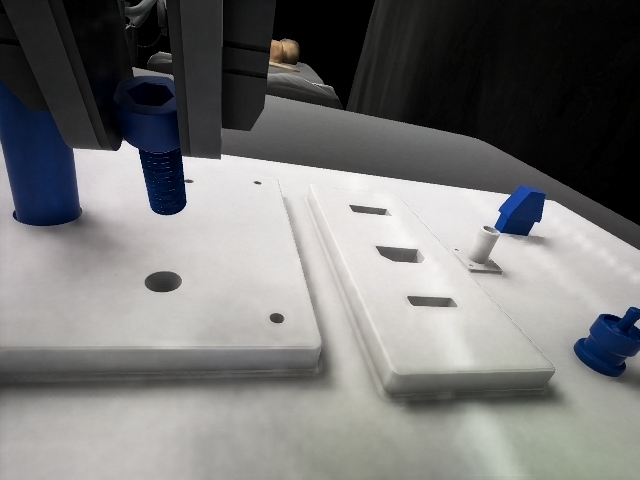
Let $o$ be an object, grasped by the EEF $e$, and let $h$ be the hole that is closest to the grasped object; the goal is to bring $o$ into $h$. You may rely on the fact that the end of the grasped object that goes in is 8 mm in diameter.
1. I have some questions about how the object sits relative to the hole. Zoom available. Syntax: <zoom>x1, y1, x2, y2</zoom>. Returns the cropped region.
<zoom>30, 50, 340, 360</zoom>
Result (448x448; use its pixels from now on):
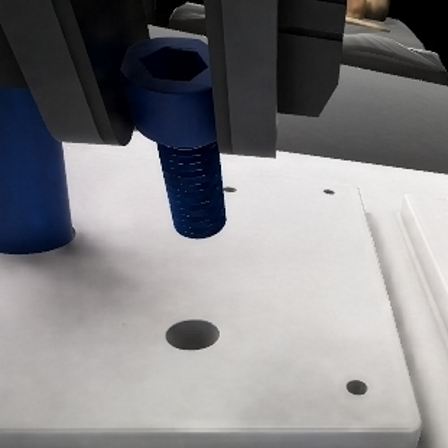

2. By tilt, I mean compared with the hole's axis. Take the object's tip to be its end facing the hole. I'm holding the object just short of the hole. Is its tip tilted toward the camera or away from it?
Away from the camera.

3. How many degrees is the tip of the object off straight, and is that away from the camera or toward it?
21°, away from the camera

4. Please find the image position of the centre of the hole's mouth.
(193, 334)

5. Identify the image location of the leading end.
(200, 221)

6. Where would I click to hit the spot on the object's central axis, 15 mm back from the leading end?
(189, 148)

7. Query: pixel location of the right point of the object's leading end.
(226, 220)

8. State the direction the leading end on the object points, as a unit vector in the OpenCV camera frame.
[-0.21, 0.60, 0.77]

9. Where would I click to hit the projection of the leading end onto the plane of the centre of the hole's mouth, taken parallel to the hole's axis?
(199, 334)
